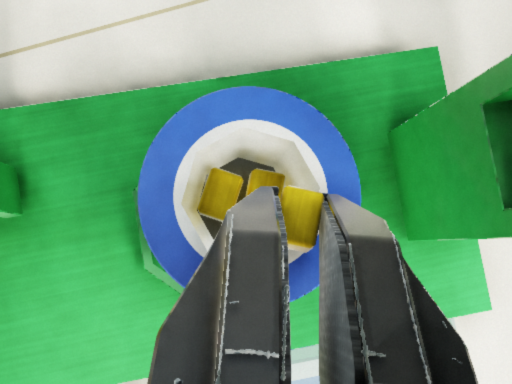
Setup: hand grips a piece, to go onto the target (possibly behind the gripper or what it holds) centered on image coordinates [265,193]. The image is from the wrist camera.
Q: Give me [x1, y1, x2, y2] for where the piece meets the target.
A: [170, 90, 400, 320]
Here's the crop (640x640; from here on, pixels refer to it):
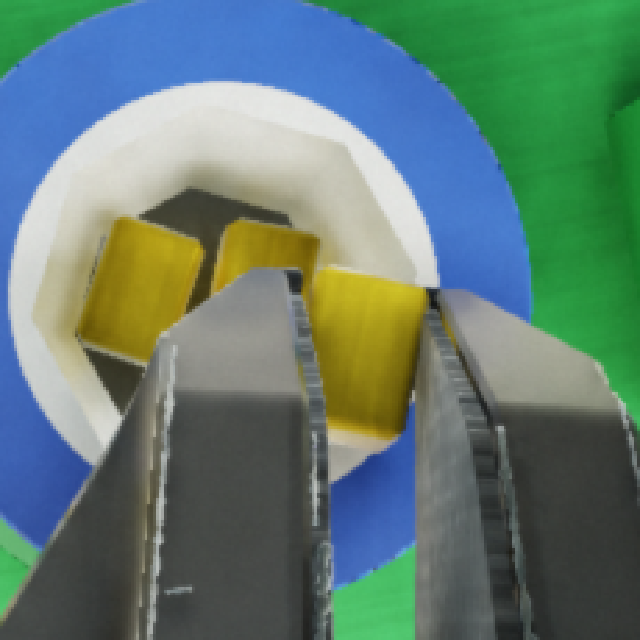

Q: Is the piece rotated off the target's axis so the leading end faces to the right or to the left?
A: right

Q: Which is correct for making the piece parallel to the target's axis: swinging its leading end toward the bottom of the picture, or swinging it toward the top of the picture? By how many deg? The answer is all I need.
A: up, 8 deg

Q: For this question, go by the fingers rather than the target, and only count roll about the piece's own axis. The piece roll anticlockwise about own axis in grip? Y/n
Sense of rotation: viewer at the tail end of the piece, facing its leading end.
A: no

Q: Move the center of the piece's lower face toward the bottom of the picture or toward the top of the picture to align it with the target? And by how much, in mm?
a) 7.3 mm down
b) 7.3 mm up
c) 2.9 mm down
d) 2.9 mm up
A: b

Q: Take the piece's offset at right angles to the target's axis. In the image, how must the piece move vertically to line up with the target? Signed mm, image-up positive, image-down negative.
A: +7.3 mm

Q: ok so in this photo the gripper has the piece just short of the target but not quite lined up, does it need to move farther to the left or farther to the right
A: farther to the left
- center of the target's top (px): (266, 288)
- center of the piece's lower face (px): (349, 370)
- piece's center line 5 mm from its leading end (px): (356, 357)
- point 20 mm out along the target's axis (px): (296, 261)
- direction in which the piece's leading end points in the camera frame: [-0.02, 0.23, 0.97]

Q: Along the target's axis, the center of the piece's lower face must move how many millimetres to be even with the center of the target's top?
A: Can't tell exactly from nearly end-on: probably 6 to 19 mm. A look from the side would settle it.
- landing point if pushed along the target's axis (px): (320, 379)
